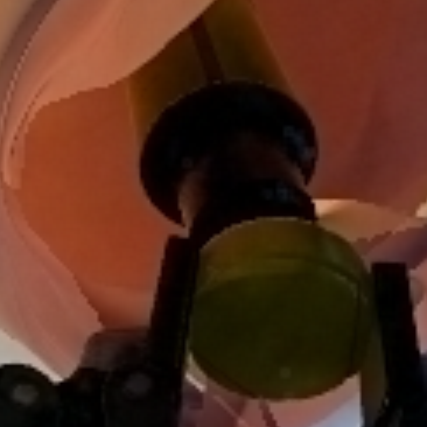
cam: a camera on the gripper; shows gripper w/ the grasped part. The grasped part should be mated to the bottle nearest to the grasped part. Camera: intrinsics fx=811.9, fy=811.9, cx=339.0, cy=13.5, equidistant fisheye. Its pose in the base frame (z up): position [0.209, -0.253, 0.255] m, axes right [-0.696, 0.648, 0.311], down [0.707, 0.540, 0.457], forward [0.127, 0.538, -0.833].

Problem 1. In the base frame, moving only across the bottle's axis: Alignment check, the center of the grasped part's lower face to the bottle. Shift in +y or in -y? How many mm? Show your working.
Move right ≈ -0.9 mm, along [-0.84, 0.54, 0.00]
Move away from the camera ≈ 4.4 mm, along [0.54, 0.84, 0.00]
y: -0.9 × 0.54 + 4.4 × 0.84 = 3.2 mm
=> 3.2 mm +y
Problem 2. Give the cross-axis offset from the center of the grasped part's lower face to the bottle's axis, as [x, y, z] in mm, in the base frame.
[3.1, 3.2, 0.0]
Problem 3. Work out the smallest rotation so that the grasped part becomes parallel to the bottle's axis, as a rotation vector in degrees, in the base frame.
[-15, -5, 0]
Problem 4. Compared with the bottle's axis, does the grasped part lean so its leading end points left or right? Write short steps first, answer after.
Leading end at (279, 289)
10 mm back along its center line: (279, 319)
If it were straight, that would be at (291, 322)
The difference has a component of 10.4 px left
At about 4.72 px/mm, that's 10.4 / 4.72 = 2.2 mm
Its rear end leans asin(2.2 / 10) = 13° that way, so its leading end points right
=> Right
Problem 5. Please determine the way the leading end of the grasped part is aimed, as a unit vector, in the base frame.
[-0.09, 0.26, -0.96]
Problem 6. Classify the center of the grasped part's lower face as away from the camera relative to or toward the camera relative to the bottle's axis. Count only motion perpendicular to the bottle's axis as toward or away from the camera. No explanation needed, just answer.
Toward
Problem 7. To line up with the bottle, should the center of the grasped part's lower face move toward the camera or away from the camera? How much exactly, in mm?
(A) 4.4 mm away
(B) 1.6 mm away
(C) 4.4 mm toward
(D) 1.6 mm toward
A
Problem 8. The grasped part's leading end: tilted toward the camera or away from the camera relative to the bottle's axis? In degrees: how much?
10° away
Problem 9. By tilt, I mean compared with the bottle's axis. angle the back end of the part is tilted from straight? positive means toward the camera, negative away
+10°
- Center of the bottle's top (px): (254, 230)
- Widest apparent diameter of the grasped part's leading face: 180 px
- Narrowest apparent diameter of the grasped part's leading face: 134 px
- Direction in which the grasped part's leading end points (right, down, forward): [-0.06, -0.36, 0.93]
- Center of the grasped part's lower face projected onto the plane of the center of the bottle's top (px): (253, 217)
